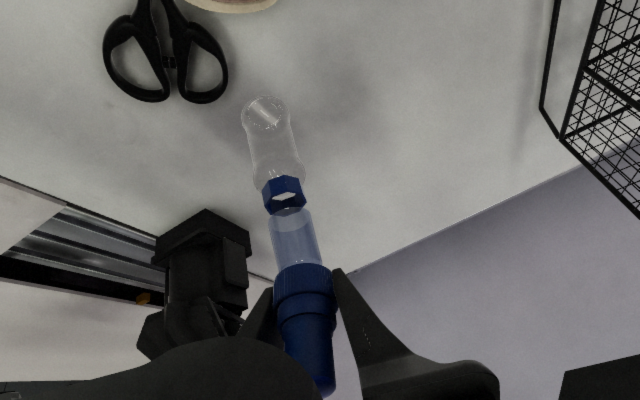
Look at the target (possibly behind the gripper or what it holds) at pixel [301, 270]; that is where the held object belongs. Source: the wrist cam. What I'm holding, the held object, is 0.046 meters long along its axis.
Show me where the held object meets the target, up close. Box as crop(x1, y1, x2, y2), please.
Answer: crop(200, 220, 380, 400)
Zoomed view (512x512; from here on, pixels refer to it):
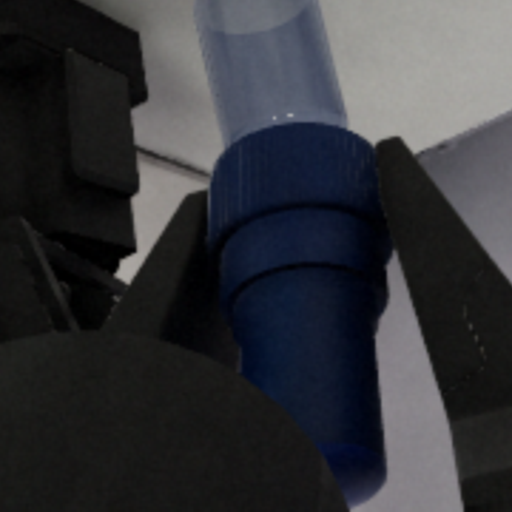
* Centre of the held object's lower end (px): (298,178)
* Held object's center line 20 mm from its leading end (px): (304,295)
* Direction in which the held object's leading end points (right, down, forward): [-0.08, -0.62, 0.78]
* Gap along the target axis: 6 mm
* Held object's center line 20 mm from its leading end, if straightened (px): (328,305)
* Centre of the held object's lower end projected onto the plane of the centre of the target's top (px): (290,147)
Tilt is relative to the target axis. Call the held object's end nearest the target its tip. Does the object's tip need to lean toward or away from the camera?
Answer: It needs to lean toward the camera.
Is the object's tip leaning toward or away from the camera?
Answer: It's leaning away from the camera.
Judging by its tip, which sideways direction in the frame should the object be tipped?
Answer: Left
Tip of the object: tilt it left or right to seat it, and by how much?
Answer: Left by 8°
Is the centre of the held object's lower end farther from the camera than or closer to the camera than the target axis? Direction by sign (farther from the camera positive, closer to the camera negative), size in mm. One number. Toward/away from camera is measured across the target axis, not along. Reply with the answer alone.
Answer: 2
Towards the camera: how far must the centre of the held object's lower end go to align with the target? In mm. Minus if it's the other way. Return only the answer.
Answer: 2
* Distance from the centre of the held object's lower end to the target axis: 2 mm
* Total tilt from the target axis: 17°
